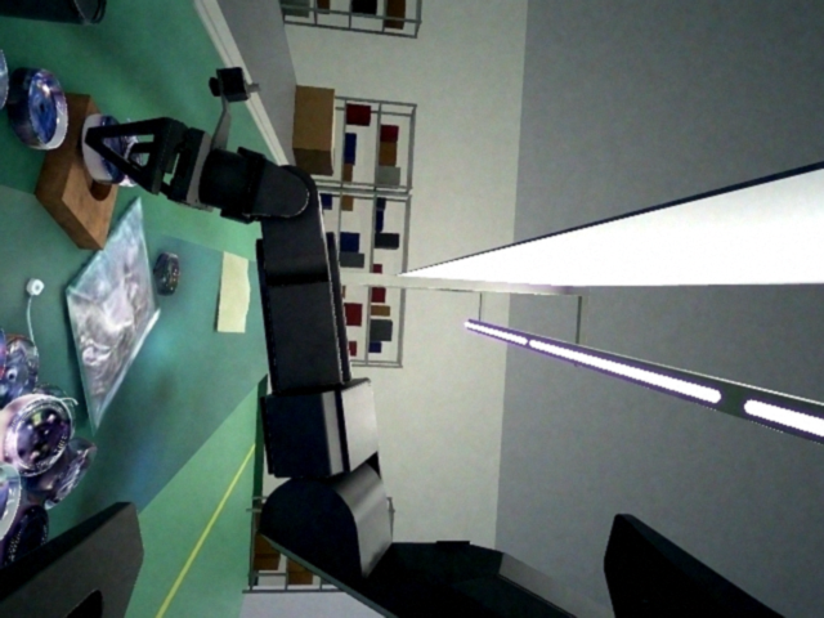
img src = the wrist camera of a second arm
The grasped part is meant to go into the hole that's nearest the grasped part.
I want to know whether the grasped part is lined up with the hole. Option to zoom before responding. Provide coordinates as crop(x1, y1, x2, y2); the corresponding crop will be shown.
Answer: crop(0, 40, 190, 230)
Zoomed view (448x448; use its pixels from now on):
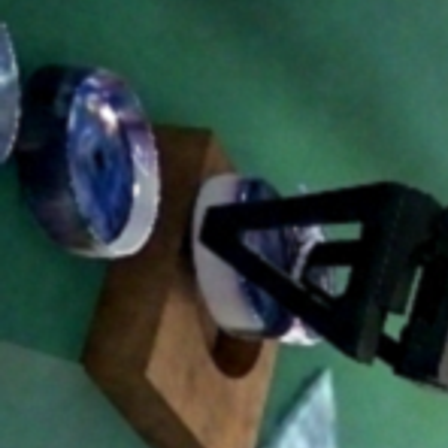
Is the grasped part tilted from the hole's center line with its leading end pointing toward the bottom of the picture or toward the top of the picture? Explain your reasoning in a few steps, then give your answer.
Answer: Leading end at (227, 258)
30 mm back along its center line: (306, 260)
If it were straight, that would be at (306, 264)
The difference has a component of 4.4 px toward the top of the picture
At about 2.55 px/mm, that's 4.4 / 2.55 = 1.7 mm
Its tail end leans asin(1.7 / 30) = 3° that way, so its leading end points toward the bottom of the picture
Answer: down
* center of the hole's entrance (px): (233, 297)
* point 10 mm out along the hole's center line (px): (258, 299)
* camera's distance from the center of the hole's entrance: 64.0 cm
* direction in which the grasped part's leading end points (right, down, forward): [-0.99, 0.01, -0.12]
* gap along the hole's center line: 5.3 mm
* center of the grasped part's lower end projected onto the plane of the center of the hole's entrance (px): (214, 256)
